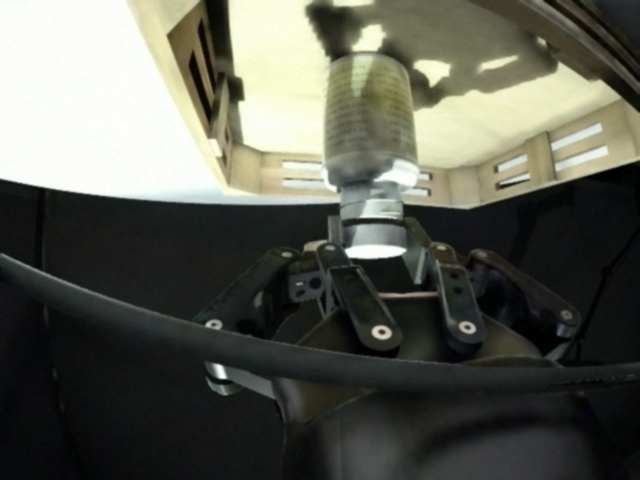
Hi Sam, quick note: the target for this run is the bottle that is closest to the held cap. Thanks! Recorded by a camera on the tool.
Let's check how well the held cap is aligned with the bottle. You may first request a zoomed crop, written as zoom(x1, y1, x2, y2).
zoom(300, 160, 430, 290)
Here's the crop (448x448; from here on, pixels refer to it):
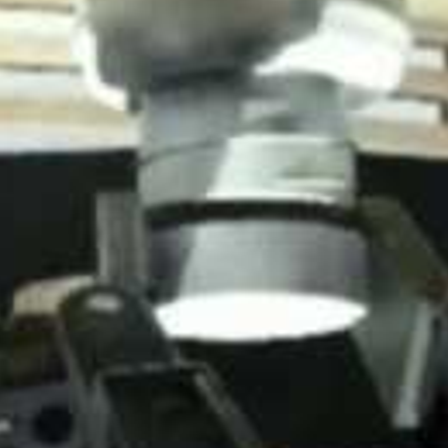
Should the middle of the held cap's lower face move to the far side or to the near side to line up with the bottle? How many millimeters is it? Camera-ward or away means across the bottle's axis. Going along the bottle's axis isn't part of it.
Unclear from this view: probably between 8 mm to the near side and 9 mm to the far side. A closer look or another angle would help.
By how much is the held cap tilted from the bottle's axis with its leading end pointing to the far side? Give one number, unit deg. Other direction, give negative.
+8.0
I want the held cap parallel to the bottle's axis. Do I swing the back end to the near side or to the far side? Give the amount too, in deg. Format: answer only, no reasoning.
8.0 degrees to the far side
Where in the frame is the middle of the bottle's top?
[247, 213]
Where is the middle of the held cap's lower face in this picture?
[247, 252]
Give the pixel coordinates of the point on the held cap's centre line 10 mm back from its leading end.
[249, 311]
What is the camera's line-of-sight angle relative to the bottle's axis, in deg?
82.0
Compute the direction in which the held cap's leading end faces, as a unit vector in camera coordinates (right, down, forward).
[0.01, -0.98, 0.22]
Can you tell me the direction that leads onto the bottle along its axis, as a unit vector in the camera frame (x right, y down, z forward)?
[0.00, -1.00, 0.08]
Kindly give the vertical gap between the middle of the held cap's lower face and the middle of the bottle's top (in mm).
6
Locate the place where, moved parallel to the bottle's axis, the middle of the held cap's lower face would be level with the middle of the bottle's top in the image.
[246, 217]
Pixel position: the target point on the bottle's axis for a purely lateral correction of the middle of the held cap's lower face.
[247, 249]
